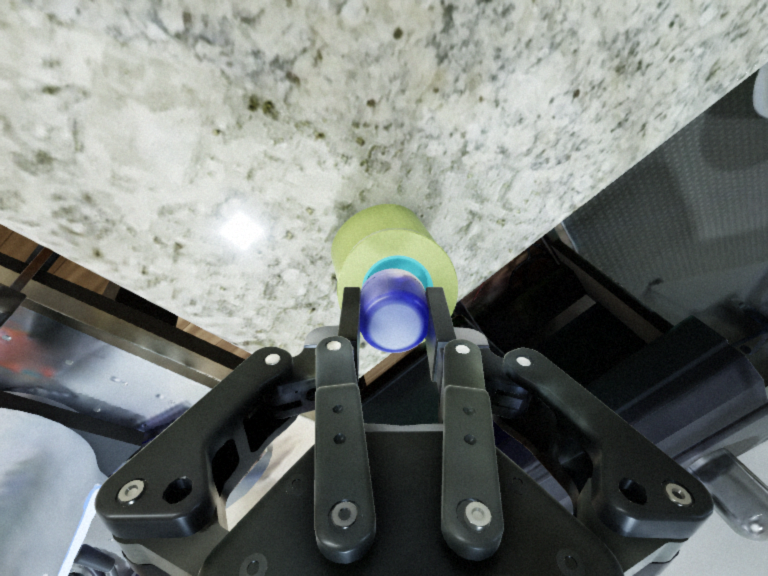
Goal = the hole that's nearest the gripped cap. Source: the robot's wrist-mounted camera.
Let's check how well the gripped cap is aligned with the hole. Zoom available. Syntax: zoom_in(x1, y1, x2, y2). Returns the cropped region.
zoom_in(330, 200, 490, 360)
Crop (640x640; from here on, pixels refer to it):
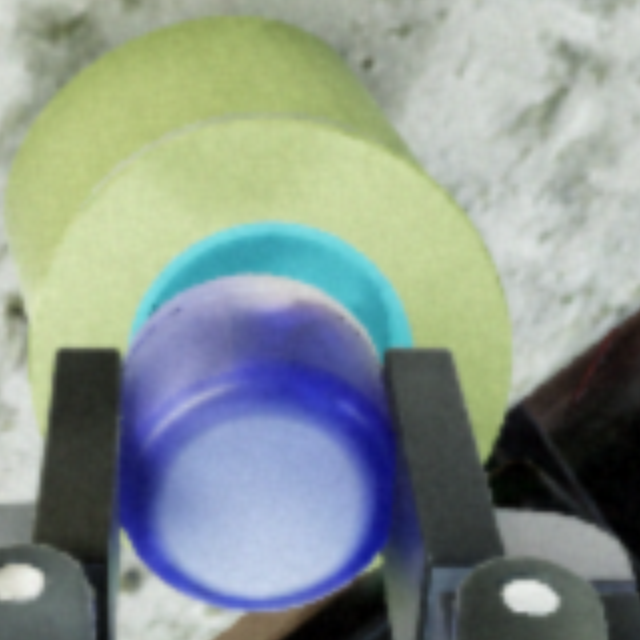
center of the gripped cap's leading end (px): [250, 396]
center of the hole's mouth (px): [270, 364]
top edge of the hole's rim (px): [271, 233]
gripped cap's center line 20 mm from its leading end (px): [259, 486]
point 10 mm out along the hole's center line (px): [273, 382]
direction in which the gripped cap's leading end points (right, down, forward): [-0.03, -0.44, 0.90]
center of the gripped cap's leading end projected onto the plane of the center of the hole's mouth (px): [244, 342]
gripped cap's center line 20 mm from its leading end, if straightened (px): [255, 444]
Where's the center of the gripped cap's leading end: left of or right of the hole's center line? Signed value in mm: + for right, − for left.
-3.5
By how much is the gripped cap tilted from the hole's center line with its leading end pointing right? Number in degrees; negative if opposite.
-1
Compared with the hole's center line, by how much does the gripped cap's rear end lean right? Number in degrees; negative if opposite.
1
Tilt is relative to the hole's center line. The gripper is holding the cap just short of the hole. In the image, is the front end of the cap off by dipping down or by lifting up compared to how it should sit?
up
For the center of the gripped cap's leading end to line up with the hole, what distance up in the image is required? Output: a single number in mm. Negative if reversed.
-3.0
